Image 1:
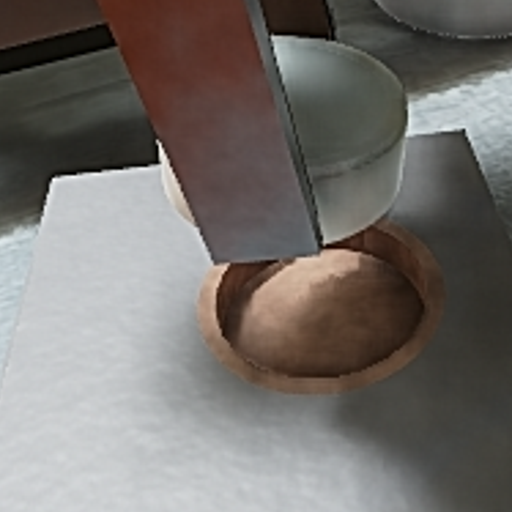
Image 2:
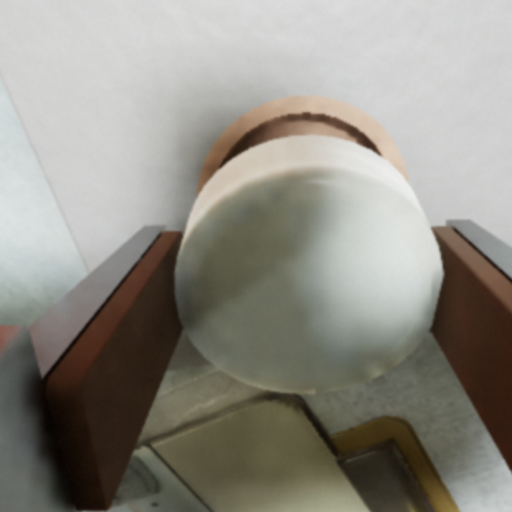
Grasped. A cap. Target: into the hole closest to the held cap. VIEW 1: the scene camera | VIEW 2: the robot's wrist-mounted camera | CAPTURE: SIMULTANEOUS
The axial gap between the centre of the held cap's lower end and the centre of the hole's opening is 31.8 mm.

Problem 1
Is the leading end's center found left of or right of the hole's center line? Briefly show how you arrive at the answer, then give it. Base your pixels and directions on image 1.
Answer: Leading end at (283, 170), hole at (321, 290)
Gap along the axis ≈ 31.8 mm
Pushed straight in, it lands at (300, 293)
Its miss has a component of 21.0 px left
Scale that way ≈ 4.96 px/mm
Offset = 21.0 / 4.96 = 4.2 mm
So: Left
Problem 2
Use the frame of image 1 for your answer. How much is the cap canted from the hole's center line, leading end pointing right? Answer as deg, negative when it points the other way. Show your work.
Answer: Leading end at (283, 170)
10 mm back along its center line: (283, 124)
If it were straight, that would be at (277, 124)
The difference has a component of 6.2 px right
At about 5.97 px/mm, that's 6.2 / 5.97 = 1.0 mm
Its rear end leans asin(1.0 / 10) = 6° that way, so its leading end points left
So: -6
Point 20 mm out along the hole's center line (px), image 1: (313, 217)
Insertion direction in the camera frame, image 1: [0.04, 0.77, 0.63]
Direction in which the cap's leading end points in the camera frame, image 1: [-0.06, 0.77, 0.63]
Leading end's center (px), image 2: (302, 250)
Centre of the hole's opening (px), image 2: (301, 209)
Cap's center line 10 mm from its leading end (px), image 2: (304, 282)
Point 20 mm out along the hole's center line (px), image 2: (304, 244)
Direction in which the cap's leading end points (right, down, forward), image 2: [0.04, -0.62, 0.78]
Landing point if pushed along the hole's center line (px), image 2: (298, 192)
